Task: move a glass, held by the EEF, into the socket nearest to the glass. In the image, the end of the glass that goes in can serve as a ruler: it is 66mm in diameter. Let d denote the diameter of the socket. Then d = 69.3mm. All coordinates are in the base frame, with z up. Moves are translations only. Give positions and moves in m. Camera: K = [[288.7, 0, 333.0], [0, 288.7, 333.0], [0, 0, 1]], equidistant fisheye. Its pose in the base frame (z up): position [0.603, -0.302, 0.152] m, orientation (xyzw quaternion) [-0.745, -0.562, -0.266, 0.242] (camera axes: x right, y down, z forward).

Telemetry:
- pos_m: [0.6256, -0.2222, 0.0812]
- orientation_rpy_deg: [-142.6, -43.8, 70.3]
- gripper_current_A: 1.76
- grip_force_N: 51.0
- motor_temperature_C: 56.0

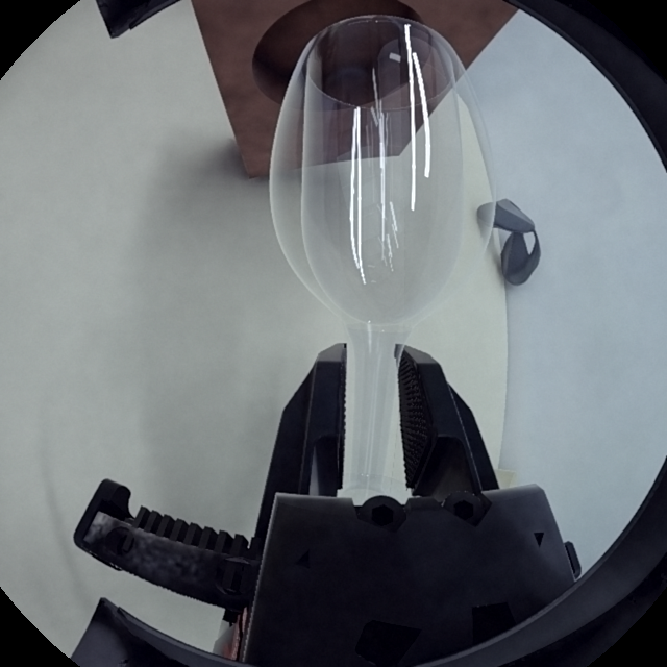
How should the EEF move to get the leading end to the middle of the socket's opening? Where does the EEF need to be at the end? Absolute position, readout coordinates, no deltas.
[0.6171, -0.2295, 0.0724]

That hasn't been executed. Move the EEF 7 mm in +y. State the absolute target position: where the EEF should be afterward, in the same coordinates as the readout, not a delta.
[0.6256, -0.2152, 0.0812]
